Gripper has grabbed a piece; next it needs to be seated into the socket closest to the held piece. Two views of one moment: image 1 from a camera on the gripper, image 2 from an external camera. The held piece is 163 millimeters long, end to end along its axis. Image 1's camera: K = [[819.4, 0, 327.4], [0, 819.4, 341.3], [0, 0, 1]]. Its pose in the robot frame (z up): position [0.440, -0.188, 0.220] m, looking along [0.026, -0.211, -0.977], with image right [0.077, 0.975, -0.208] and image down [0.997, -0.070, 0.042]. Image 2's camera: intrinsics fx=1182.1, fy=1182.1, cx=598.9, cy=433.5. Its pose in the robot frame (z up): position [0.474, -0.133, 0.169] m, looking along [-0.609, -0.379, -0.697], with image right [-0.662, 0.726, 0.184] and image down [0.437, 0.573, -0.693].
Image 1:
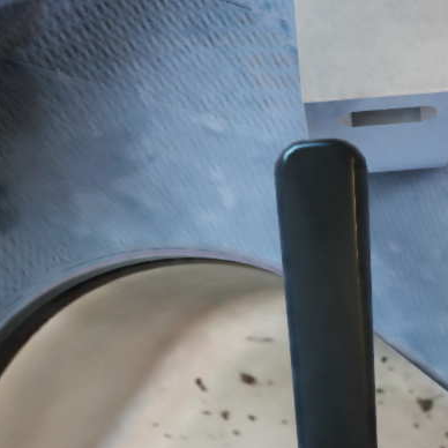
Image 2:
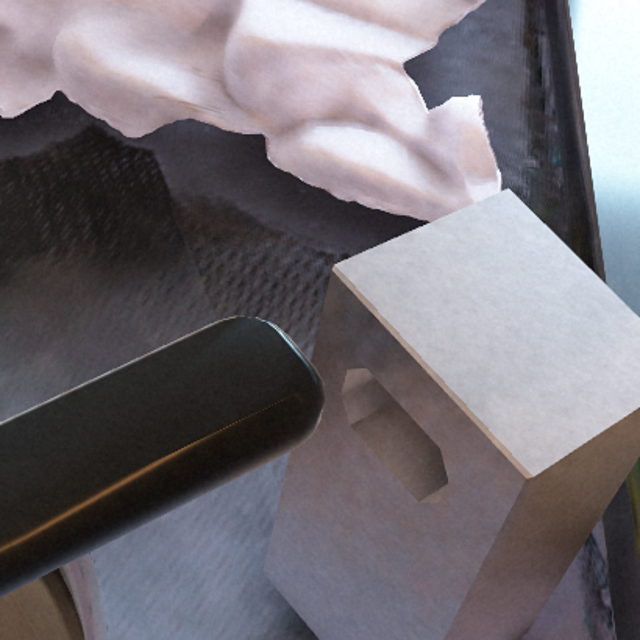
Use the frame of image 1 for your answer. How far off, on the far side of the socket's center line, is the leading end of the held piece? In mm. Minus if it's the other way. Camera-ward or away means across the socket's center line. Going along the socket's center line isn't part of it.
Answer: -2.6

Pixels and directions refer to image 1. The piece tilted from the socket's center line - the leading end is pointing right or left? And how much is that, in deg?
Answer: right, 1°

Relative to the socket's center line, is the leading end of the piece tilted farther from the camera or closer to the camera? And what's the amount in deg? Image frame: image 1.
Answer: closer, 1°

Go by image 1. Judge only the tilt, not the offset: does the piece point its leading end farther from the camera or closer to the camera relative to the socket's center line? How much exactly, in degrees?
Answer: closer, 1°
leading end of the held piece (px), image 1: [318, 140]
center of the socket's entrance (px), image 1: [388, 116]
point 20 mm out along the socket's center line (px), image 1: [396, 220]
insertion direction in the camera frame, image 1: [-0.08, -1.00, -0.03]
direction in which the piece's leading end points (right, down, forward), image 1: [-0.06, -1.00, -0.05]
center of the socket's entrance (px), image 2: [393, 436]
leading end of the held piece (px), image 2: [299, 362]
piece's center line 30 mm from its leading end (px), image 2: [69, 473]
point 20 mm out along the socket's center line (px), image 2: [257, 513]
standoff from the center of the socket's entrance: 3.9 mm
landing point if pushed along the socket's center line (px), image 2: [325, 349]
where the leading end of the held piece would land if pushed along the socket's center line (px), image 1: [316, 120]
